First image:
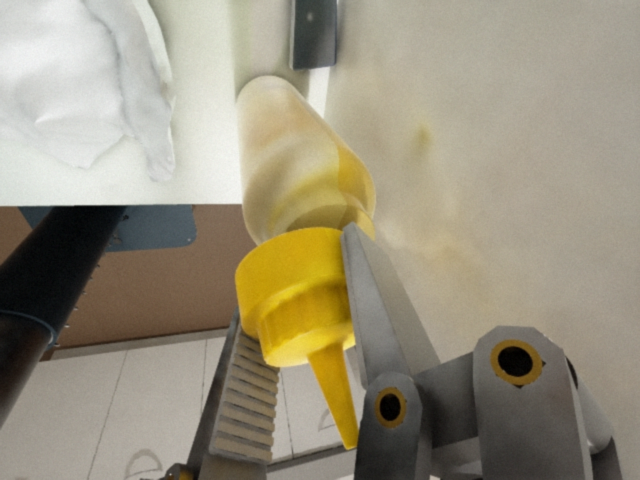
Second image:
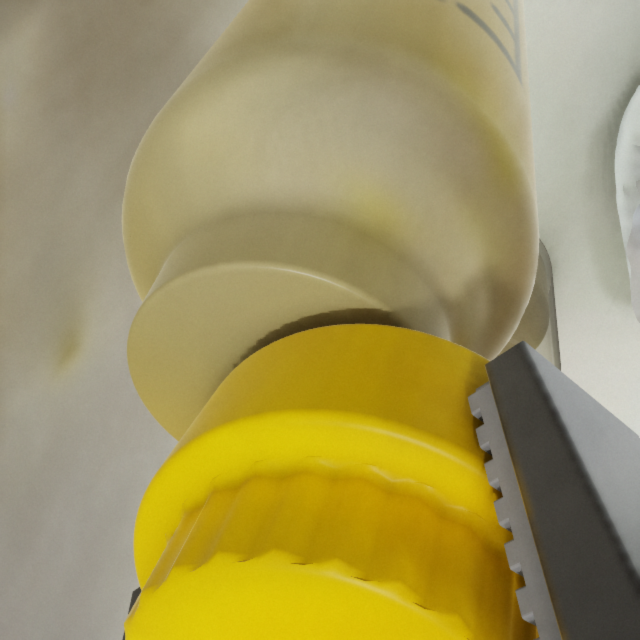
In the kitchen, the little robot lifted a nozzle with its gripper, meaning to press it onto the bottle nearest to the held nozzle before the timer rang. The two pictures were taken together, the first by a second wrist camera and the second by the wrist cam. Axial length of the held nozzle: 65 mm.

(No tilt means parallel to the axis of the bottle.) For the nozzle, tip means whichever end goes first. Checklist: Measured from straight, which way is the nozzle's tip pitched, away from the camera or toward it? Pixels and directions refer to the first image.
The tip is pitched 15° toward the camera.
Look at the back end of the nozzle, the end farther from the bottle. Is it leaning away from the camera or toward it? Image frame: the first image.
Away
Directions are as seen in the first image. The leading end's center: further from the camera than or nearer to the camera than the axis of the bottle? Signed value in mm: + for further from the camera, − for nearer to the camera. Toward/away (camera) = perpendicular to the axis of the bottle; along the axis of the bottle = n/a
-7.3
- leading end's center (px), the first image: (299, 267)
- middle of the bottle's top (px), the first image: (328, 248)
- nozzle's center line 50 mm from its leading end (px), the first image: (337, 393)
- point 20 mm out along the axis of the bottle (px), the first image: (340, 277)
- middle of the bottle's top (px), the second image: (280, 396)
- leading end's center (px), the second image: (380, 495)
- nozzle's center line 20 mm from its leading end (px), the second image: (347, 610)
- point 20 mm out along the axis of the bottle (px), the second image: (246, 506)
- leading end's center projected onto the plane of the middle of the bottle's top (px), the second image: (390, 422)
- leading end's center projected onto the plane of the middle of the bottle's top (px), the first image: (293, 248)
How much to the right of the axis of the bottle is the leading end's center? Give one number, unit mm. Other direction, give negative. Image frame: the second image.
17.2
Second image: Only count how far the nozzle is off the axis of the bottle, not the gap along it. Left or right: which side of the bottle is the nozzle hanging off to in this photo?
right
